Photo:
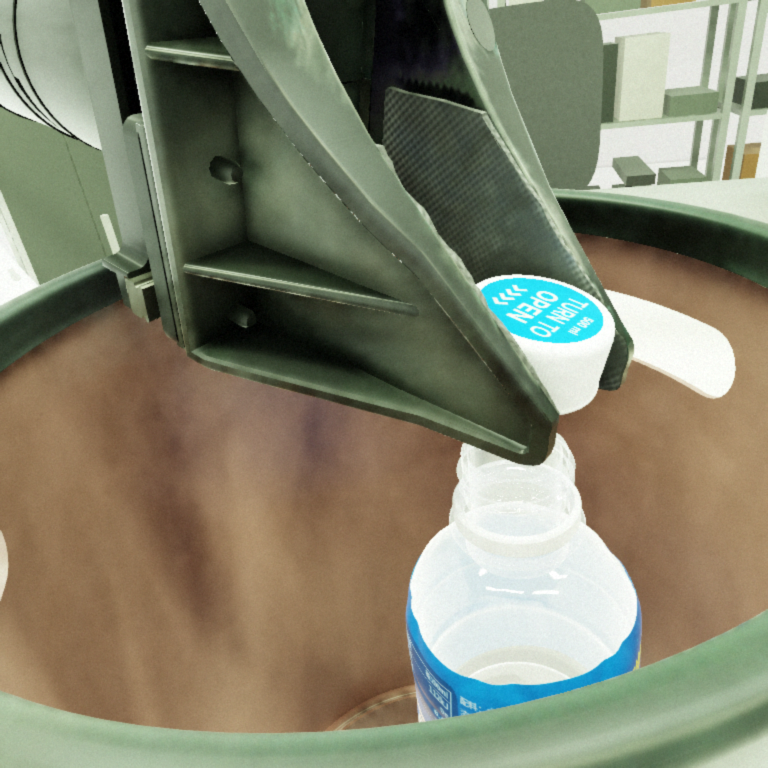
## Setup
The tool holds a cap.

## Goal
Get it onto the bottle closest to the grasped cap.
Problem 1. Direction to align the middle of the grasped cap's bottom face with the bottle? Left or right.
left

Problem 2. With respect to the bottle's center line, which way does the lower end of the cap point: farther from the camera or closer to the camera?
farther

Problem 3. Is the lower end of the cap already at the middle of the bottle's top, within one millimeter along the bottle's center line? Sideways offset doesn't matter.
no
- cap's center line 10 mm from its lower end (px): (533, 328)

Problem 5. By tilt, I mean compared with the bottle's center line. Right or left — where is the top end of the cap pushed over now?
It is pushed over to the right.
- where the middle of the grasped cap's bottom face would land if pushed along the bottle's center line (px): (523, 451)
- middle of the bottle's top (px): (514, 449)
